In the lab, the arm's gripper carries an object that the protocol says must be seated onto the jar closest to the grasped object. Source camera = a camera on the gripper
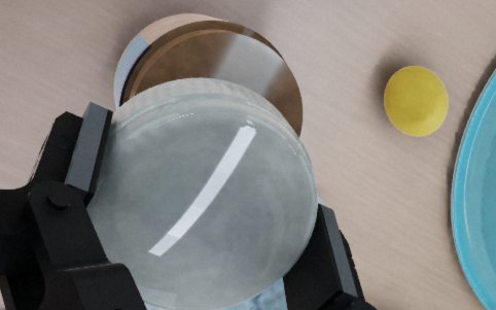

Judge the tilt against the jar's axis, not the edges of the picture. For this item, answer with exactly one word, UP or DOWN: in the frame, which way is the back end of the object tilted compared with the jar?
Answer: DOWN

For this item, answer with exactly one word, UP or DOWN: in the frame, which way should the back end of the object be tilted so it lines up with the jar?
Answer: UP

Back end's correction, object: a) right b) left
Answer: a

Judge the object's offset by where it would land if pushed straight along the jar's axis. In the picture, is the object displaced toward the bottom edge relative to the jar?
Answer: Yes

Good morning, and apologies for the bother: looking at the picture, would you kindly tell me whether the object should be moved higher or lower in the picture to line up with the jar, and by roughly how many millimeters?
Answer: Higher, by 15 mm

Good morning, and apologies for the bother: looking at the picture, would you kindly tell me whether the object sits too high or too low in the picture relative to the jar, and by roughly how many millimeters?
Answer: Too low, by 15 mm

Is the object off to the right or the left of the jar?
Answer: It's off to the left.

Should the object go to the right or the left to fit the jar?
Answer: It should go to the right.
